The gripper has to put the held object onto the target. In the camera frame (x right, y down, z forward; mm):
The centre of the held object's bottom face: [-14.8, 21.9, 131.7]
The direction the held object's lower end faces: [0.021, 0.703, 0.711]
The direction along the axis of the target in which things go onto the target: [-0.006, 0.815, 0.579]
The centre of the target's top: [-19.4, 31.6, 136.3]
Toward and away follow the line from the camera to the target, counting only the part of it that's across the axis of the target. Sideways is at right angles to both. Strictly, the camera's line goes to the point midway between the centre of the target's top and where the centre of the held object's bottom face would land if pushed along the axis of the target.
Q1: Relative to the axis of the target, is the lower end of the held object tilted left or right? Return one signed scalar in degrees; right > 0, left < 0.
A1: 3
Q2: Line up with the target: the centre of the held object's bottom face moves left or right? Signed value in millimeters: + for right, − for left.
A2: -5
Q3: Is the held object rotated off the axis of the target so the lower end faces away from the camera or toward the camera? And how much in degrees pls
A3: away, 10°
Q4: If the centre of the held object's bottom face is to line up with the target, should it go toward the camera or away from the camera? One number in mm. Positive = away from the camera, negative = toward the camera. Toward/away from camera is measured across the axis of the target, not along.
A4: -1
